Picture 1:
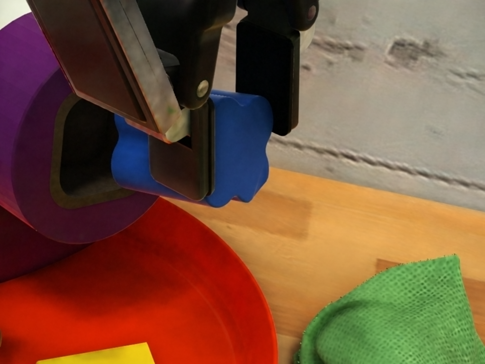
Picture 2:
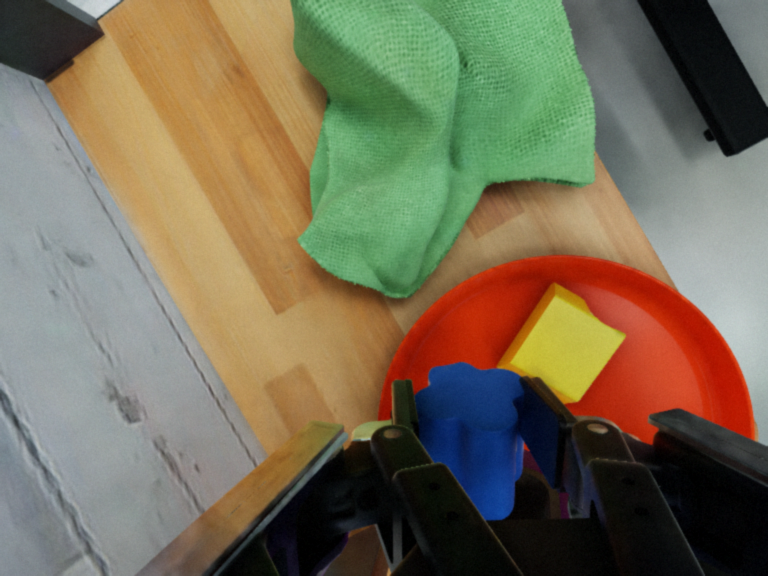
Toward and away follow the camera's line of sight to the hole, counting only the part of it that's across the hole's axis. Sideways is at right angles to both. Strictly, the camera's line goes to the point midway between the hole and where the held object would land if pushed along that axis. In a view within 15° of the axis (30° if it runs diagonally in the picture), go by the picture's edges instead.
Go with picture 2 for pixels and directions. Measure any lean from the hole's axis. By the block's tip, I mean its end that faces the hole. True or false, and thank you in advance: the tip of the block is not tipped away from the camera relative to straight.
False
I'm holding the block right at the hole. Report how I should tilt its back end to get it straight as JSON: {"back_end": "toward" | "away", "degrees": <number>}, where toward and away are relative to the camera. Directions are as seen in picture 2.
{"back_end": "away", "degrees": 12}
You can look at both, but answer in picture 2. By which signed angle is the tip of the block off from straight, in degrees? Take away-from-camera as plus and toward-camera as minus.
+12°
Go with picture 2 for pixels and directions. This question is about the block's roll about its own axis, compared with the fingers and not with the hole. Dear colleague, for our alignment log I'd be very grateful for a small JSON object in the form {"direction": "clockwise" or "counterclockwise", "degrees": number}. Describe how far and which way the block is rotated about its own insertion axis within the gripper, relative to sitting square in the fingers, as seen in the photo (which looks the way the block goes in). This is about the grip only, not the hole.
{"direction": "clockwise", "degrees": 26}
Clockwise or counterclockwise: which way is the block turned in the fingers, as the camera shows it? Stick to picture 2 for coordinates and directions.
clockwise
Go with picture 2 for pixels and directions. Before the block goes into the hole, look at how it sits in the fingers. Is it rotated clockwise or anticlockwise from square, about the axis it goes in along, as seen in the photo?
It's rotated clockwise from square.
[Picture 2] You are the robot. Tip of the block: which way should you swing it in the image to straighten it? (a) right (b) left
b
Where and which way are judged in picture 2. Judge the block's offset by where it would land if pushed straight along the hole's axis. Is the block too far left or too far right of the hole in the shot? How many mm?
Left, 12.4 mm
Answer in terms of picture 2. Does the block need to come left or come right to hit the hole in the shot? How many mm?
Right, 12.4 mm
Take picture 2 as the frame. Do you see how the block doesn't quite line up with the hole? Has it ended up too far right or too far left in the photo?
It's ended up too far left.
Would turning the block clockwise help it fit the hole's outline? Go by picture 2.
No.
